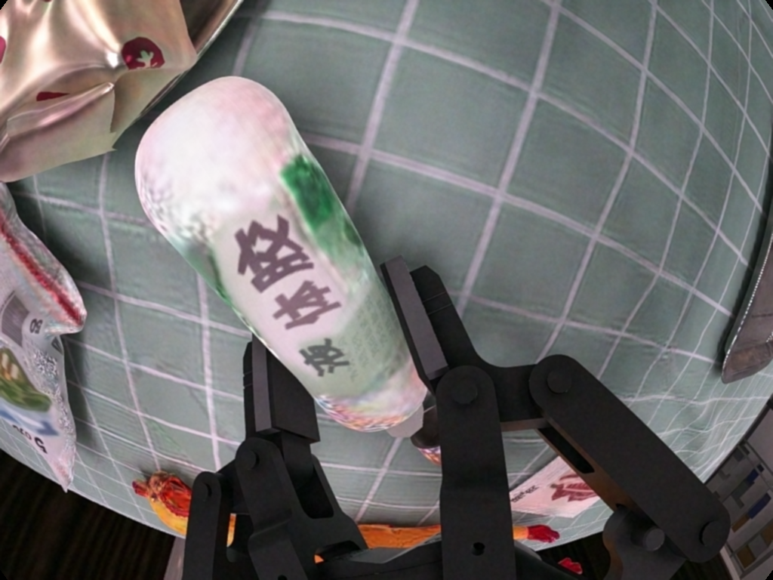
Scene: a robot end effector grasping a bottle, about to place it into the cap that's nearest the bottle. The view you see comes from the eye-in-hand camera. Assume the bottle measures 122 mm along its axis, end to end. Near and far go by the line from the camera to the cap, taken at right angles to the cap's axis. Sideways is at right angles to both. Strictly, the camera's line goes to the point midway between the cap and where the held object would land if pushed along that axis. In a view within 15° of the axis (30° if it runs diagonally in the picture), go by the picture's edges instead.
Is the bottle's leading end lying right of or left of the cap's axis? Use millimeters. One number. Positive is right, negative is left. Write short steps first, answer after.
Leading end at [405, 416], cap at [434, 426]
Gap along the axis ≈ 13.2 mm
Pushed straight in, it lands at [418, 434]
Its miss has a component of 18.1 px left
Scale that way ≈ 2.47 px/mm
Offset = 18.1 / 2.47 = 7.3 mm
Final answer: -7.3
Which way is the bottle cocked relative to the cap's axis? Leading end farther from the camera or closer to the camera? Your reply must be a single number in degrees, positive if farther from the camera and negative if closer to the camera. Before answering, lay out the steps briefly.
If it were straight, the bottle would be seen about 45° from end-on
It's seen about 36° from end-on
Its back end leans 45 - 36 = 9° closer to the camera, so its leading end points farther from the camera
Final answer: 9
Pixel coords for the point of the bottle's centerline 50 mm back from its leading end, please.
[337, 334]
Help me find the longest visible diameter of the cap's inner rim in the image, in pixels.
47 px
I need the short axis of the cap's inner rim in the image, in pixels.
35 px
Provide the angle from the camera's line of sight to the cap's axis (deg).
40°
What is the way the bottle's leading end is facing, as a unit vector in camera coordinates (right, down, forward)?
[0.41, 0.72, 0.56]
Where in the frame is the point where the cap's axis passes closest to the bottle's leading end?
[422, 407]
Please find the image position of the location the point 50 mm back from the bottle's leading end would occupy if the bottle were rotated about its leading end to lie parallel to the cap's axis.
[335, 318]
